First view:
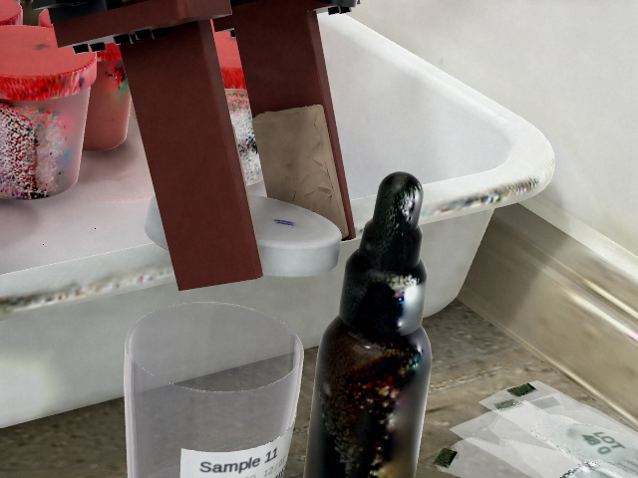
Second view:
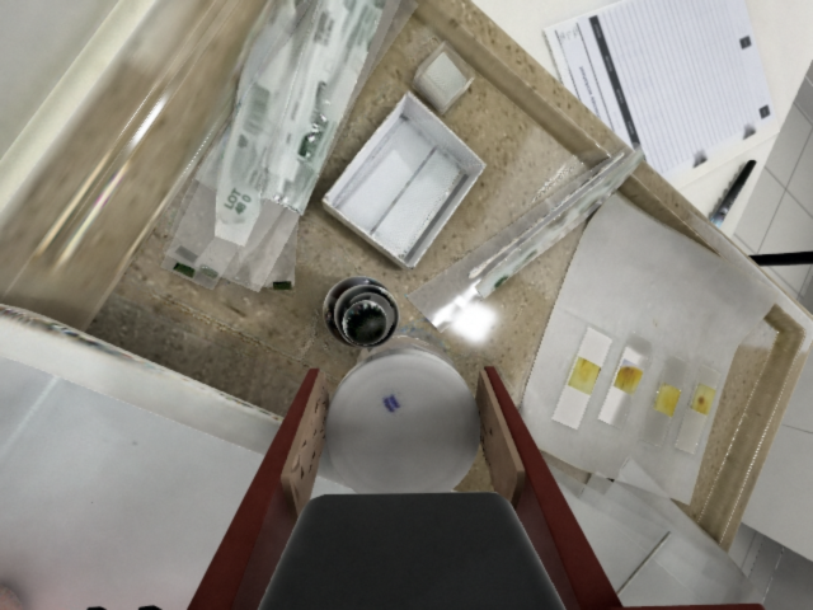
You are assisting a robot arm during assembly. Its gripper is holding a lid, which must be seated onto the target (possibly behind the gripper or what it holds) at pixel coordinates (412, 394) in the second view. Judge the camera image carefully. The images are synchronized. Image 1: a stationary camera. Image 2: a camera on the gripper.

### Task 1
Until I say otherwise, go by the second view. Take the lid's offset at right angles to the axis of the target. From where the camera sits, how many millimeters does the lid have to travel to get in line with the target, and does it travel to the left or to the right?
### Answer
11.0 mm, to the right
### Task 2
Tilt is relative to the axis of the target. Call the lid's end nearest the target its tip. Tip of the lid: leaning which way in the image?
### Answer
Right
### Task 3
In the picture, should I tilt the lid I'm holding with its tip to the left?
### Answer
Yes
